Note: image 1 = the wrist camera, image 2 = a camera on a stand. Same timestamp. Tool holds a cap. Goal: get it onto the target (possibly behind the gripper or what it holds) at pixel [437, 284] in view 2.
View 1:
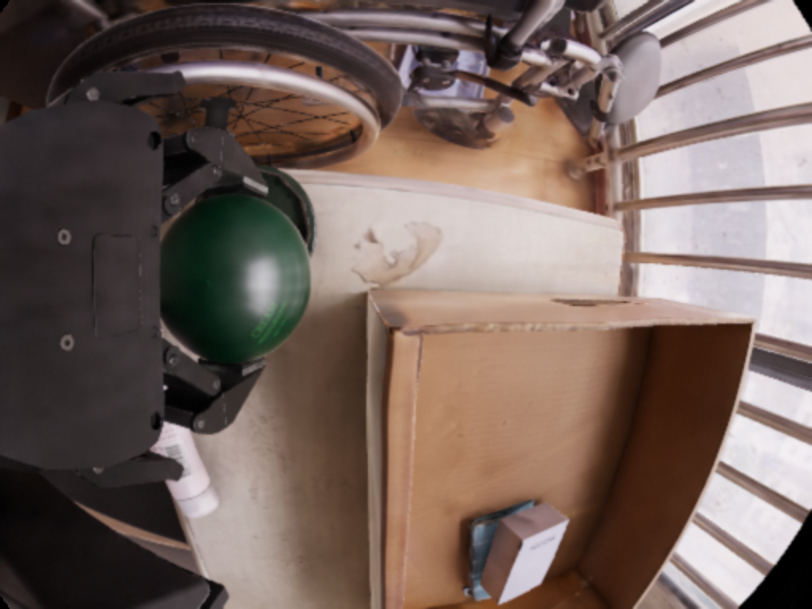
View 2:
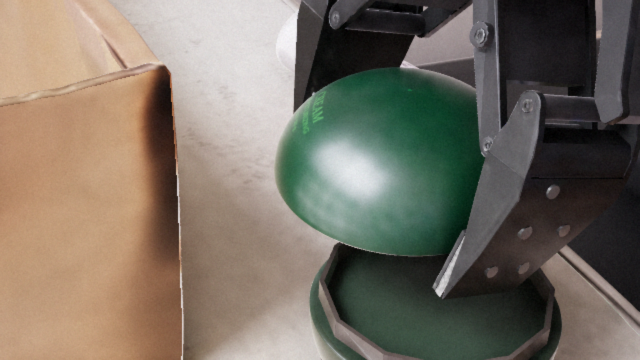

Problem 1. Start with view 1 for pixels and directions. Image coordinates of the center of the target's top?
(244, 232)
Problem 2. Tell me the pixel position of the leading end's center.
(230, 278)
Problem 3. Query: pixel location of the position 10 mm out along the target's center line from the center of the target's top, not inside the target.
(239, 230)
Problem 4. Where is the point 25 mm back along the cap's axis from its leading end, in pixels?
(212, 280)
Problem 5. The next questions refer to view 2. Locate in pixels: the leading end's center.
(401, 173)
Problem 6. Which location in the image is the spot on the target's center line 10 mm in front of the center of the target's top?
(441, 258)
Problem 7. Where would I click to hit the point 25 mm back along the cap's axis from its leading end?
(408, 103)
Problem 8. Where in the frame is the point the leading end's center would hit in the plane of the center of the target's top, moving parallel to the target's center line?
(393, 244)
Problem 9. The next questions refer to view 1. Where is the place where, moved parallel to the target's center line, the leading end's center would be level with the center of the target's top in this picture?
(245, 275)
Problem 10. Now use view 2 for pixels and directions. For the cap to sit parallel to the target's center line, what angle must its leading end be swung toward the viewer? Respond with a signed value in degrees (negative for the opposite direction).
3
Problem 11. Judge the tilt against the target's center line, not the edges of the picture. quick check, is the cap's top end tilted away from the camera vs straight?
no
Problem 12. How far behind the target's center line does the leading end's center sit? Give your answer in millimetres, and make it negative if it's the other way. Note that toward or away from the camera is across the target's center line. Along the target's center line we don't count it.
16.9
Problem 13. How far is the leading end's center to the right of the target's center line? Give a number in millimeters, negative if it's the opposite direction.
-14.7
